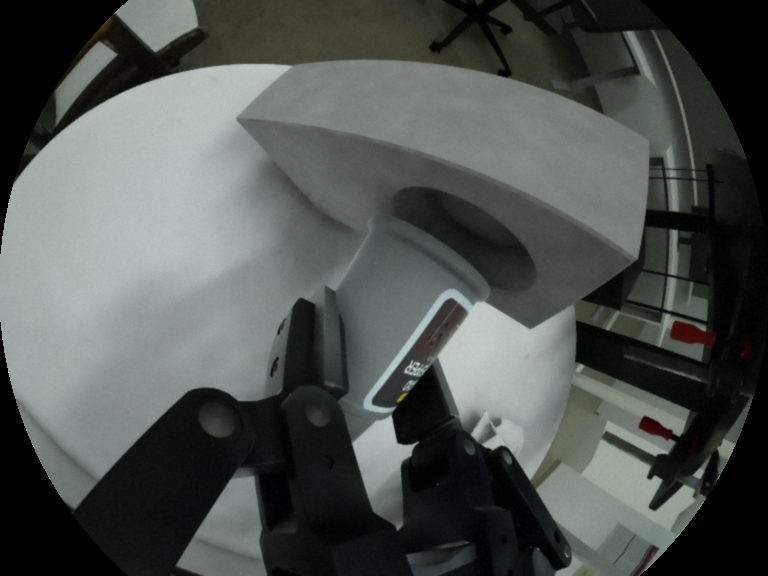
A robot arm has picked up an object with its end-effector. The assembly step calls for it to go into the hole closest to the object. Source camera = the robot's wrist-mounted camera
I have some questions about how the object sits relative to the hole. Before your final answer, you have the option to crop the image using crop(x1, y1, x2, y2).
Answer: crop(320, 110, 670, 460)
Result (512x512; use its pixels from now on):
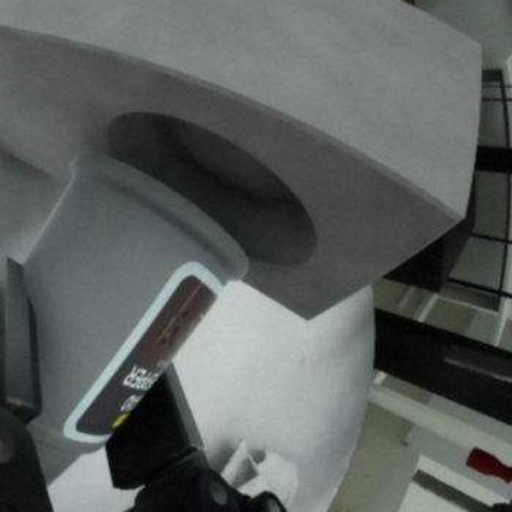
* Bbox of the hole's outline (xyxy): [106, 112, 317, 265]
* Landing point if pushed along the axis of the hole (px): x=170, y=199
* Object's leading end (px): x=163, y=211
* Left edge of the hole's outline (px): x=106, y=135
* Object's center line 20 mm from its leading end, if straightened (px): x=113, y=286
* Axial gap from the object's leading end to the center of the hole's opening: 3.2 mm

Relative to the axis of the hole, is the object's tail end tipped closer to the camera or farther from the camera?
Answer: Farther

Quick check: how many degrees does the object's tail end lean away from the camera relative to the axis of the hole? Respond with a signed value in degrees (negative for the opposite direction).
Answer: +6
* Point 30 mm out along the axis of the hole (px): x=119, y=332

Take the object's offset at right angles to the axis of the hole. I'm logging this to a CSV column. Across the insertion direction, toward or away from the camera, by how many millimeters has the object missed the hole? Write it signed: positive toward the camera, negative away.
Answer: -12.7
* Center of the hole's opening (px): x=206, y=197

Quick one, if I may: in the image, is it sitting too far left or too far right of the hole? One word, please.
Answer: left

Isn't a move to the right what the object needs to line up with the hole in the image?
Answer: Yes
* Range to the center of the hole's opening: 7.5 cm
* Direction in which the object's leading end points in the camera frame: [0.57, -0.82, -0.02]
